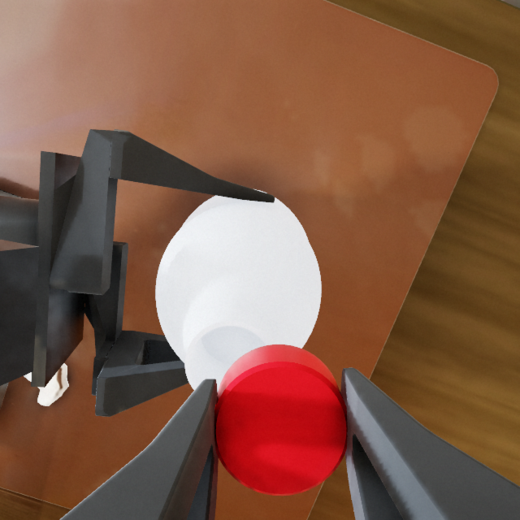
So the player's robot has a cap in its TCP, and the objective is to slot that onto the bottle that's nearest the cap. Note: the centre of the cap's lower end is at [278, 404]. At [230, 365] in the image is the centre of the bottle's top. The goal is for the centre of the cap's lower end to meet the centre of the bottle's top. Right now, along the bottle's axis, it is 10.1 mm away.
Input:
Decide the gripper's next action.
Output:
Tilt the cap's tail end 5° away from the camera, pivoting on its leading end. Shift the cap 12.4 mm left and 6.6 mm toward the camera. Then guide it straight on.
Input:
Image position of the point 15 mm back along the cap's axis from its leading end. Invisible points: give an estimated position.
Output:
[281, 430]
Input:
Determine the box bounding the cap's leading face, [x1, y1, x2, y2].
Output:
[216, 343, 340, 464]
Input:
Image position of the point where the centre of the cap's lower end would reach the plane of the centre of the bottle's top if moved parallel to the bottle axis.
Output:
[276, 387]
